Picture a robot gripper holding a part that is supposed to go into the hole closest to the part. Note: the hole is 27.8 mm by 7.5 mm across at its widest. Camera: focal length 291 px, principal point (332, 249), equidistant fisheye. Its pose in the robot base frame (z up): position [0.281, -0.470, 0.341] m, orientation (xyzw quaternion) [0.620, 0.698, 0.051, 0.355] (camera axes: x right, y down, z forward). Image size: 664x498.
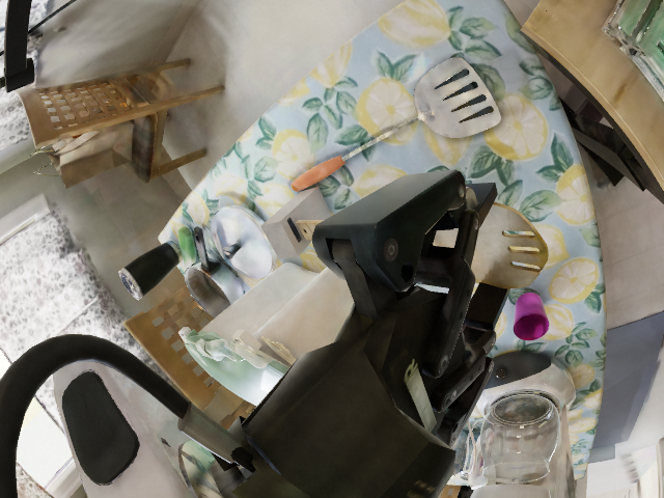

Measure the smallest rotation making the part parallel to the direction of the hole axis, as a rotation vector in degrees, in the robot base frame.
[-24, -10, -2]
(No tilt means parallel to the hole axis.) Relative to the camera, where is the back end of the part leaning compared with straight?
Toward the camera
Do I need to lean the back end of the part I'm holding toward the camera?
No.
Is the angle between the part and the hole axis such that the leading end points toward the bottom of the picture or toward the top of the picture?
up
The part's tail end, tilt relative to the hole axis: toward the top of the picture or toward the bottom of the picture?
down
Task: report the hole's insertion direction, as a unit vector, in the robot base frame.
[0.39, -0.92, 0.00]
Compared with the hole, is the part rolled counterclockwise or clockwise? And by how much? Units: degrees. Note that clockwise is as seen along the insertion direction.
counterclockwise, 2°
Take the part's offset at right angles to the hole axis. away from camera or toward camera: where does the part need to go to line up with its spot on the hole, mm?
toward camera, 7.6 mm
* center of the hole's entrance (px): (294, 229)
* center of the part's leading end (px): (302, 229)
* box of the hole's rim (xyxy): [288, 219, 300, 240]
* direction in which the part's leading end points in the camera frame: [-0.53, -0.09, 0.84]
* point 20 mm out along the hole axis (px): (307, 227)
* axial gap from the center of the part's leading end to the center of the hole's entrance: 6.2 mm
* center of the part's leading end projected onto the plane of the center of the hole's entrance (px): (298, 230)
